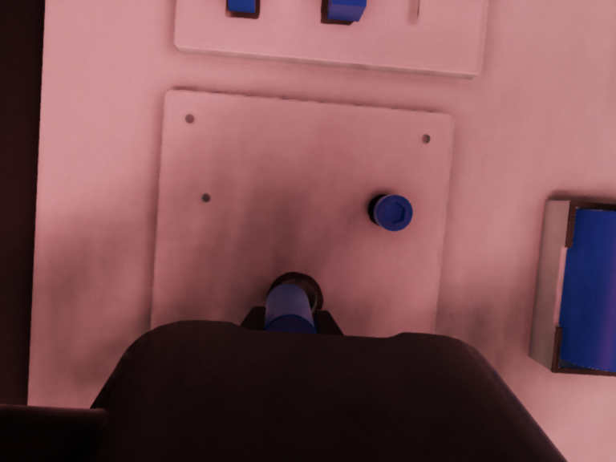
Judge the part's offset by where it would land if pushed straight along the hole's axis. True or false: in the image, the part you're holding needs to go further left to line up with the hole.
False

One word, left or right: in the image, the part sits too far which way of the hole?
left
